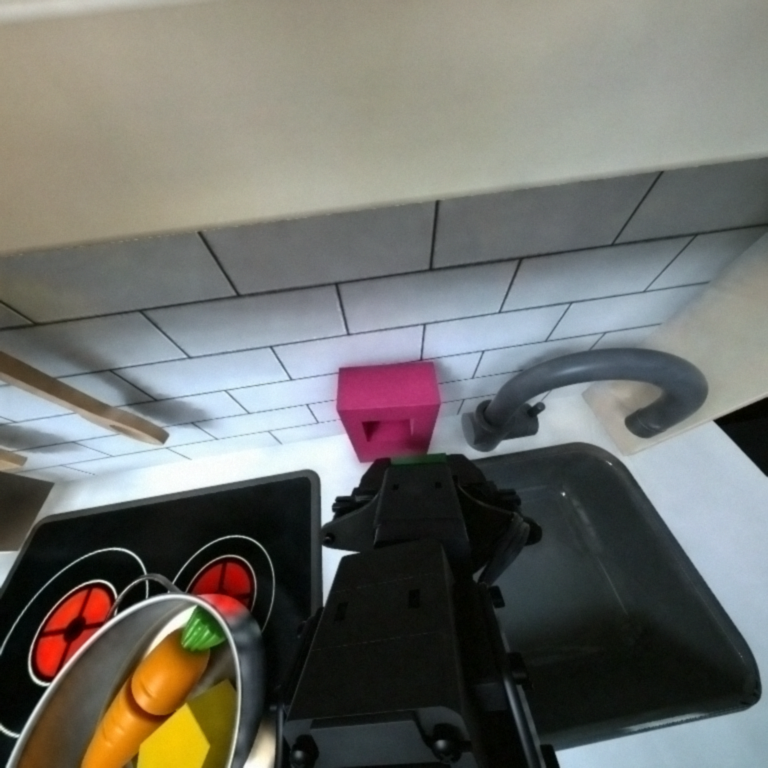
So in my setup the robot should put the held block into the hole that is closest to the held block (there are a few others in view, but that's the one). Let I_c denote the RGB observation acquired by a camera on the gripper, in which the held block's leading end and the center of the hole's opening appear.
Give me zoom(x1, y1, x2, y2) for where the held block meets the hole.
zoom(340, 300, 560, 520)
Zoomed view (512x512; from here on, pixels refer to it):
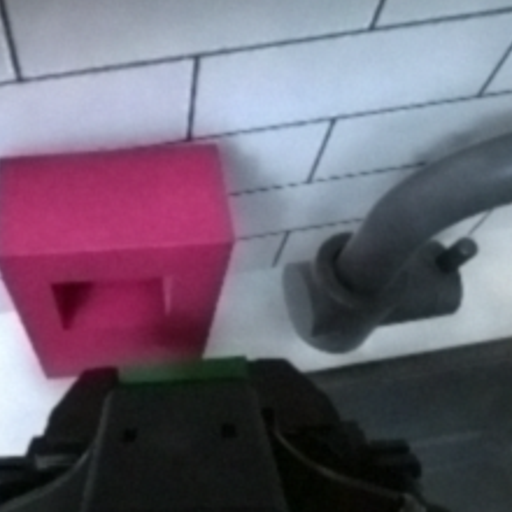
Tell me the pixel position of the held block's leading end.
(182, 366)
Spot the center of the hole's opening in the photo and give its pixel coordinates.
(113, 305)
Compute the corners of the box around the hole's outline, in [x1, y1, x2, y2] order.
[50, 275, 172, 330]
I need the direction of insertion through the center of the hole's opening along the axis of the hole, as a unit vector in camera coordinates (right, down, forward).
[-0.04, -0.83, 0.55]
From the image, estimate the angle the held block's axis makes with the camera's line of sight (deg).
86°
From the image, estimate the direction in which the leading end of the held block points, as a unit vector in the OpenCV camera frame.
[-0.06, -0.93, 0.36]
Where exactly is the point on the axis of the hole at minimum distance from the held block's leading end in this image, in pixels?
(117, 369)
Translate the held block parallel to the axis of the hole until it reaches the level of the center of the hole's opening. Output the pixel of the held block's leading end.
(174, 301)
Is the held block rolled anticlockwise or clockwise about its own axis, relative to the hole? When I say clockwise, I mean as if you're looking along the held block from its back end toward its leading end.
Anticlockwise
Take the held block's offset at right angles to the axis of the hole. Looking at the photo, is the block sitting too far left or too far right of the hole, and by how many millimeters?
Too far right, 20.5 mm
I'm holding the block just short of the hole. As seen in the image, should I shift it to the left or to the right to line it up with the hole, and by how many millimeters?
To the left, 20.5 mm
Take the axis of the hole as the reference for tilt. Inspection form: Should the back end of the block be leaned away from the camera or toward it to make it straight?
The back end should be leaned 13° toward the camera.
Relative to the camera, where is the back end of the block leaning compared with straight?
Away from the camera
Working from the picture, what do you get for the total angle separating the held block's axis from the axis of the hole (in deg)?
13°
